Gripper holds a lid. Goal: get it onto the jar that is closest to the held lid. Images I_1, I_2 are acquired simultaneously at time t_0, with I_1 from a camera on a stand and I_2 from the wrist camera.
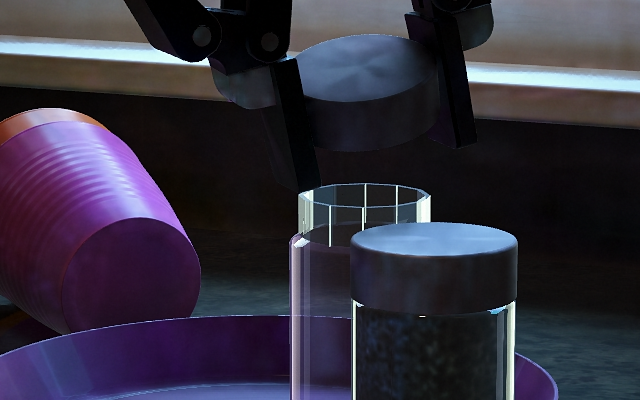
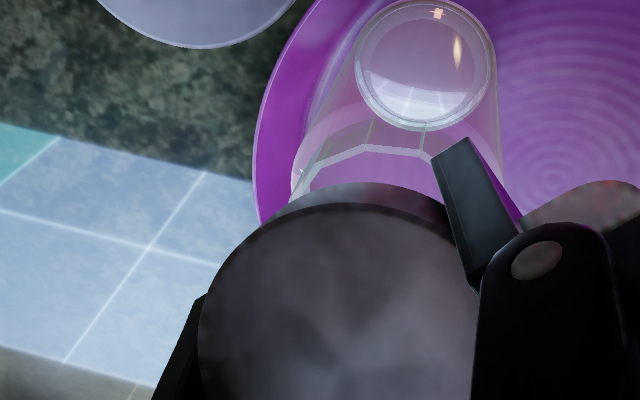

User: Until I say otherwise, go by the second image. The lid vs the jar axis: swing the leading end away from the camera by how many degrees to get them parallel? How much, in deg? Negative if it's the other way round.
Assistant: -19
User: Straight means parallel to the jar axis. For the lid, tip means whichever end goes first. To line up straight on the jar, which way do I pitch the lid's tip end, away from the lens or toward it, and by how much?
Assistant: Toward the lens, 19°
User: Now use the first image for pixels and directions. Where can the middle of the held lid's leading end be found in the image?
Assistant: [364, 115]
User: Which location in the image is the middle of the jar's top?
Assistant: [364, 195]
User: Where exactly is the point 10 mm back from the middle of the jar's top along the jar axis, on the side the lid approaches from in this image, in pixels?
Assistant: [364, 160]
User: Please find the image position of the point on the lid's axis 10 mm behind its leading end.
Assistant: [361, 83]
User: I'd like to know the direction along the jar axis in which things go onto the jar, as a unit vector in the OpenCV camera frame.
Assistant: [0.00, 0.98, 0.19]
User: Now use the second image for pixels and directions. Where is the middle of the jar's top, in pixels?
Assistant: [384, 235]
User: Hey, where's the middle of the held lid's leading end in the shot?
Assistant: [367, 320]
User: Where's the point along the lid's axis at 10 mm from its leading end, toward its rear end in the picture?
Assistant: [357, 349]
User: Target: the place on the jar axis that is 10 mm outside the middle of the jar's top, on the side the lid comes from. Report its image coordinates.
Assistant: [377, 268]
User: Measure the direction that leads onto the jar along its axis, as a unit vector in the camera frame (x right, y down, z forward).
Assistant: [0.21, -0.52, 0.83]
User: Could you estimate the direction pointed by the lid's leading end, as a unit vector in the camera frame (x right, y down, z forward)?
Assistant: [0.20, -0.21, 0.96]
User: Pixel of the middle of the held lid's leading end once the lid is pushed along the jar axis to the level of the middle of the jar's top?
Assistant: [385, 235]
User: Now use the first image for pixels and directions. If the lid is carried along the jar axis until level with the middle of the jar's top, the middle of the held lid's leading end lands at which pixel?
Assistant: [364, 195]
